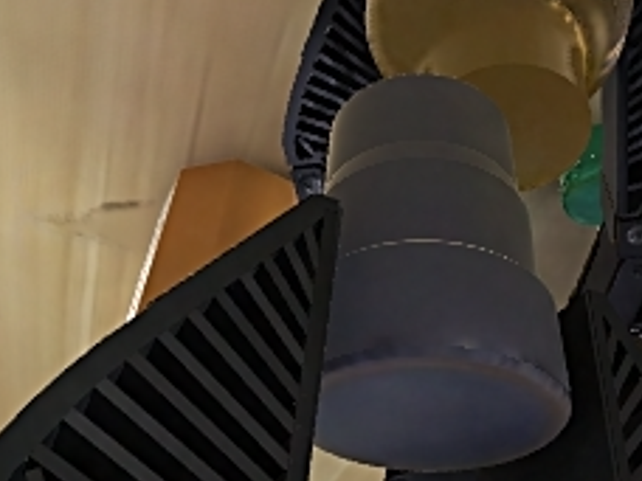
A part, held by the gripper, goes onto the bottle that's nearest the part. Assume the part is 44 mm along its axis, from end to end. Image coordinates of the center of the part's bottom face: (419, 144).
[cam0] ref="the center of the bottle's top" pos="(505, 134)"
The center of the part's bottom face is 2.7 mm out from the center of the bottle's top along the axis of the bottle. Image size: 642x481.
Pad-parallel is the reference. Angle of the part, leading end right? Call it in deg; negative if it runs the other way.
-2
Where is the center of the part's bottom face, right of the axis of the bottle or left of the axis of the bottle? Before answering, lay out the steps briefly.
Leading end at (419, 144), bottle at (505, 134)
Gap along the axis ≈ 2.7 mm
Pushed straight on, it lands at (419, 132)
Its miss has a component of 85.6 px left
Scale that way ≈ 6.75 px/mm
Offset = 85.6 / 6.75 = 12.7 mm
Answer: left
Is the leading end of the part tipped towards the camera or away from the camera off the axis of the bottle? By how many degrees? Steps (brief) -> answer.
If it were straight, the part would be seen about 41° from end-on
It's seen about 45° from end-on
Its rear end leans 45 - 41 = 4° away from the camera, so its leading end points towards the camera
Answer: towards, 4°
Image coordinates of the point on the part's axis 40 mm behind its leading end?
(419, 389)
